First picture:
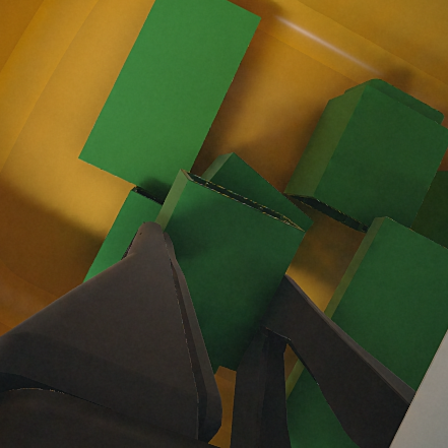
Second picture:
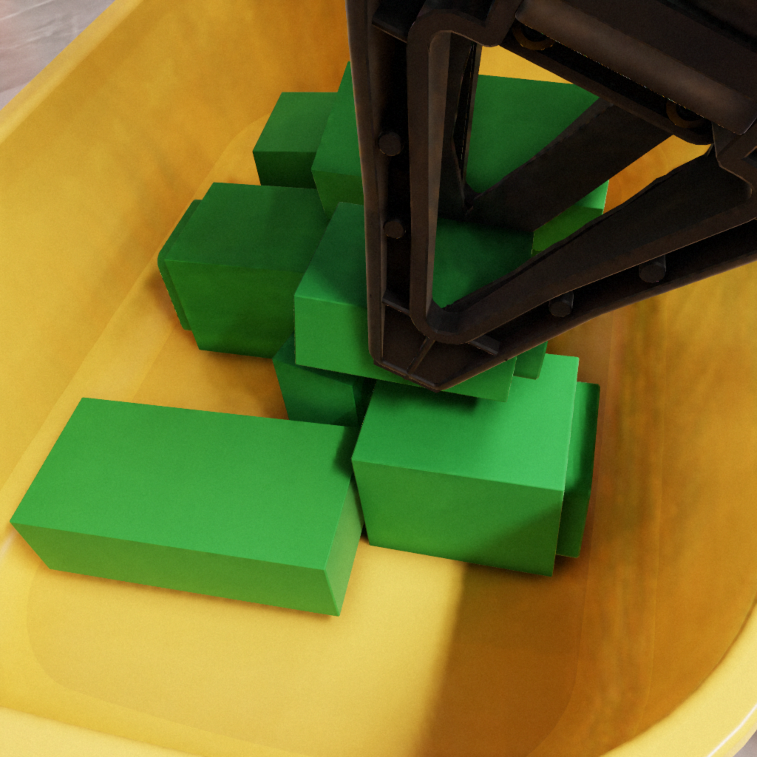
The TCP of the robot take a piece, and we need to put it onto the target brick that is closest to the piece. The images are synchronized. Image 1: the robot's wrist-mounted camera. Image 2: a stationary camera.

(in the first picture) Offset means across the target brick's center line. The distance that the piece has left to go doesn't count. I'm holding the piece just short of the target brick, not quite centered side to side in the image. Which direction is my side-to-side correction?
Leftward.
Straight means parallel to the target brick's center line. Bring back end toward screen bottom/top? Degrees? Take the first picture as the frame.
Toward screen top, 9.9°
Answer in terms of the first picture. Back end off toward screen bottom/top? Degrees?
Toward screen bottom, 9.9°
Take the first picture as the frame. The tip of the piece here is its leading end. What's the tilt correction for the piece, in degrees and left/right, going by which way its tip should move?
3.8° right
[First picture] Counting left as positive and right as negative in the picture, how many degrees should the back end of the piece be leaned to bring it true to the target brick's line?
3.8°
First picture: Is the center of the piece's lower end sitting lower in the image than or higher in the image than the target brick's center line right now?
higher
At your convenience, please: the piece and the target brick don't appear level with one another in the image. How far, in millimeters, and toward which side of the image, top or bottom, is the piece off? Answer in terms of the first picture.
Toward the top, 6.5 mm
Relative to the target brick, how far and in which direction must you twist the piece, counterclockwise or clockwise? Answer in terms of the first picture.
Twist it 2.2° clockwise.
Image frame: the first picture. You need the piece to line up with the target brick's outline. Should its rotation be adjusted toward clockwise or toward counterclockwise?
It should be adjusted toward clockwise.
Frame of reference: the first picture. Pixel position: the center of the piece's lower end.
(202, 256)
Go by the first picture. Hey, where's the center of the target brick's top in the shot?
(149, 275)
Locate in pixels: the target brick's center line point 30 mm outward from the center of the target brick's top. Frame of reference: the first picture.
(149, 303)
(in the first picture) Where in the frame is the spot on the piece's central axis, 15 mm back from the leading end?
(213, 278)
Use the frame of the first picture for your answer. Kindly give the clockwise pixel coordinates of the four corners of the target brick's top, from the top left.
(130, 188), (230, 238), (169, 362), (65, 314)
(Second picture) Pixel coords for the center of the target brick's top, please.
(469, 405)
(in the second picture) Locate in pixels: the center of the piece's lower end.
(414, 329)
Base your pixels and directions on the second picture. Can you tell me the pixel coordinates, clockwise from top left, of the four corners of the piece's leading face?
(337, 267), (520, 298), (506, 403), (294, 365)
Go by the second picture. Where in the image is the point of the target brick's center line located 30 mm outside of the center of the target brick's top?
(466, 288)
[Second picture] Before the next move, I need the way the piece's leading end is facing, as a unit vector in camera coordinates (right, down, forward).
[-0.06, 0.73, 0.68]
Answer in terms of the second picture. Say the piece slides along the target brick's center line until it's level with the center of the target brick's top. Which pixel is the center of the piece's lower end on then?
(417, 362)
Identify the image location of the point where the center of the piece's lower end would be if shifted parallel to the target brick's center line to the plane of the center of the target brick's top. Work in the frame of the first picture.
(199, 251)
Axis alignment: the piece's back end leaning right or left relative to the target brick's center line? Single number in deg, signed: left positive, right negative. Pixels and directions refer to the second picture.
-8.7
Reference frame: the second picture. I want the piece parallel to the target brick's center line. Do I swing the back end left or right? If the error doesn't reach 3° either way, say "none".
left
